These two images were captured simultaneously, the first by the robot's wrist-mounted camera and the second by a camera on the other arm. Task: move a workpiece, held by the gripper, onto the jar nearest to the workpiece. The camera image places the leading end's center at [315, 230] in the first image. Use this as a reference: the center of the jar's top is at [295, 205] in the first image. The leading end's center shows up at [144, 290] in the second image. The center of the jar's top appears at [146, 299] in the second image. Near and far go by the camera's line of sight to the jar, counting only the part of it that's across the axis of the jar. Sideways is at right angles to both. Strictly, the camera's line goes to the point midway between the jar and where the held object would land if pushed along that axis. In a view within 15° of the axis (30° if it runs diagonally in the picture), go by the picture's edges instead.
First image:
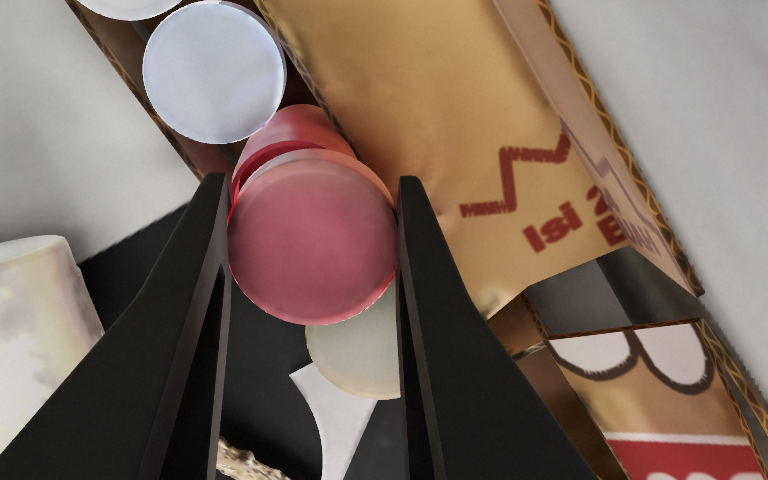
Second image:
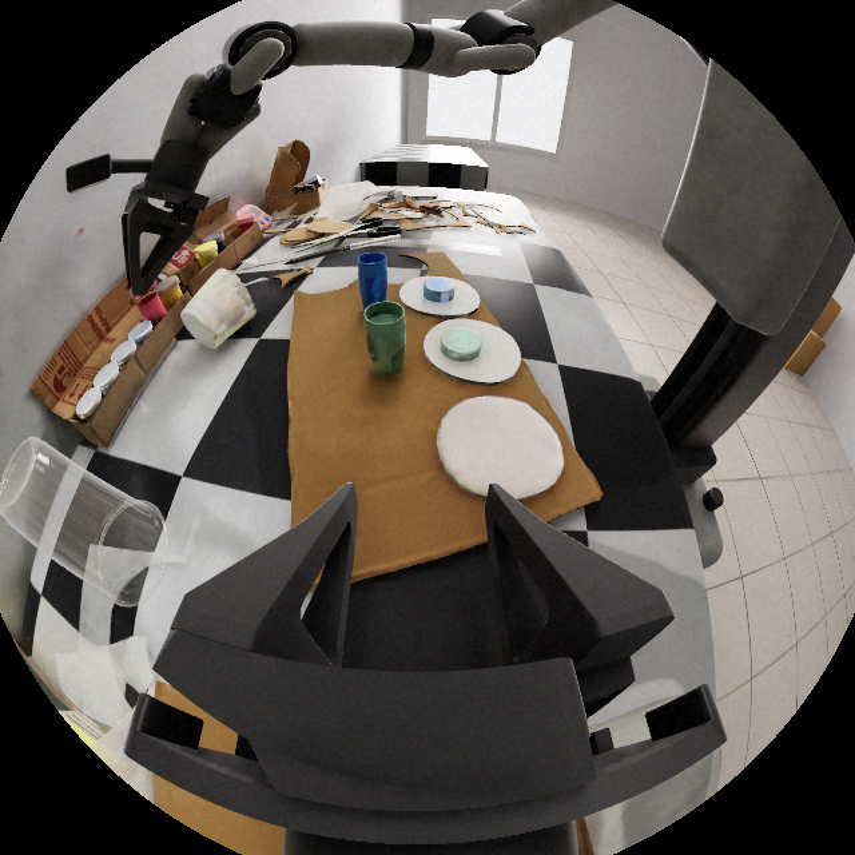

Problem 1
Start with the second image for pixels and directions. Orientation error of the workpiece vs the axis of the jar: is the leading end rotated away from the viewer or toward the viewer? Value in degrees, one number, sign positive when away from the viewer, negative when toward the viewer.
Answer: 1
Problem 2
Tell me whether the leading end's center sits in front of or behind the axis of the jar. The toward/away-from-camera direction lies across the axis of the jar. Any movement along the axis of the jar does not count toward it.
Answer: Behind
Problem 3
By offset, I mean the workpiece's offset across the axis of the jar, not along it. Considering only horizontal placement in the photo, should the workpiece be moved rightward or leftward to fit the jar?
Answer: It should be moved leftward.
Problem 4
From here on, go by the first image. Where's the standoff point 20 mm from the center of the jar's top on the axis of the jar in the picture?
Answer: [290, 237]
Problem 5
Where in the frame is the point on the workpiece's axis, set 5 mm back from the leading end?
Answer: [313, 238]
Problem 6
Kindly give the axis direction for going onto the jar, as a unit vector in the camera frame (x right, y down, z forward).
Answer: [-0.05, -0.31, 0.95]
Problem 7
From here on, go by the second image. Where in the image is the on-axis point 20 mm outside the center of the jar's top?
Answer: [139, 283]
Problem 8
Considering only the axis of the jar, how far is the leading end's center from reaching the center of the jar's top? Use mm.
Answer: 9 mm
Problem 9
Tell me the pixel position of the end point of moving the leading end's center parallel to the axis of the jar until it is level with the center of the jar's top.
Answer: [147, 297]
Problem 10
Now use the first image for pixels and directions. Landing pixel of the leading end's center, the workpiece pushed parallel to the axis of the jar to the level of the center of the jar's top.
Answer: [316, 216]
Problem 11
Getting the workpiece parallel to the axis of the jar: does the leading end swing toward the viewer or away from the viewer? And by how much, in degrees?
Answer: 1° toward
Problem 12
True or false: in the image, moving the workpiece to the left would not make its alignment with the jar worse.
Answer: True
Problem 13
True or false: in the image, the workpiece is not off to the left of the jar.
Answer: True
